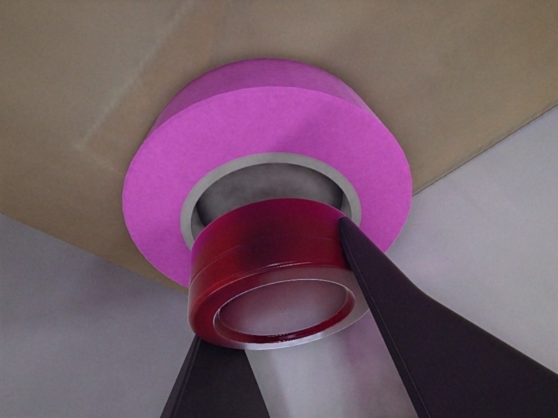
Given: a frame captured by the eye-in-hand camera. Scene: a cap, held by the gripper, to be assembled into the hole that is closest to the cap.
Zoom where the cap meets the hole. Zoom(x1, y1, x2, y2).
zoom(90, 110, 380, 400)
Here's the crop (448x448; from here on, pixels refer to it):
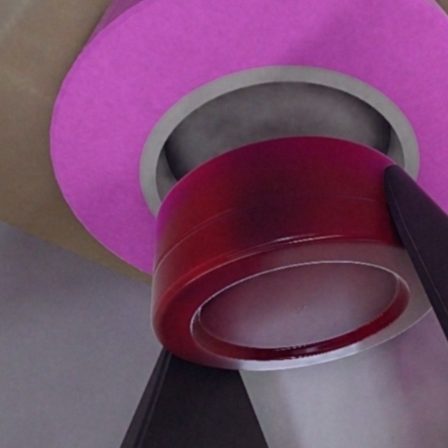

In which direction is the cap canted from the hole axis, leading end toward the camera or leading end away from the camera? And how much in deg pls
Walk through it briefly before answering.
Leading end at (287, 226)
10 mm back along its center line: (295, 277)
If it were straight, that would be at (292, 275)
The difference has a component of 2.9 px away from the camera
At about 3.47 px/mm, that's 2.9 / 3.47 = 0.8 mm
Its tail end leans asin(0.8 / 10) = 5° that way, so its leading end points toward the camera
Answer: 5 deg toward

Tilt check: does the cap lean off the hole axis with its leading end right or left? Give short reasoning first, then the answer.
Leading end at (287, 226)
10 mm back along its center line: (295, 277)
If it were straight, that would be at (292, 275)
The difference has a component of 3.7 px right
At about 6.23 px/mm, that's 3.7 / 6.23 = 0.6 mm
Its tail end leans asin(0.6 / 10) = 3° that way, so its leading end points left
Answer: Left

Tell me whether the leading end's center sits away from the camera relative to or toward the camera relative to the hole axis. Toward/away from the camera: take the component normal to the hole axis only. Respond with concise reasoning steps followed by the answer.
Leading end at (287, 226), hole at (282, 186)
Gap along the axis ≈ 7.8 mm
Pushed straight in, it lands at (284, 194)
Its miss has a component of 7.5 px away from the camera
Scale that way ≈ 3.65 px/mm
Offset = 7.5 / 3.65 = 2.1 mm
Answer: Away

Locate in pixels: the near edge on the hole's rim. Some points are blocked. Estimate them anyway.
(272, 81)

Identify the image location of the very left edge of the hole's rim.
(159, 198)

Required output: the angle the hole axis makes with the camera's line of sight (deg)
46

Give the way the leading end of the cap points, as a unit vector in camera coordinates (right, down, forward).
[-0.15, -0.71, 0.69]
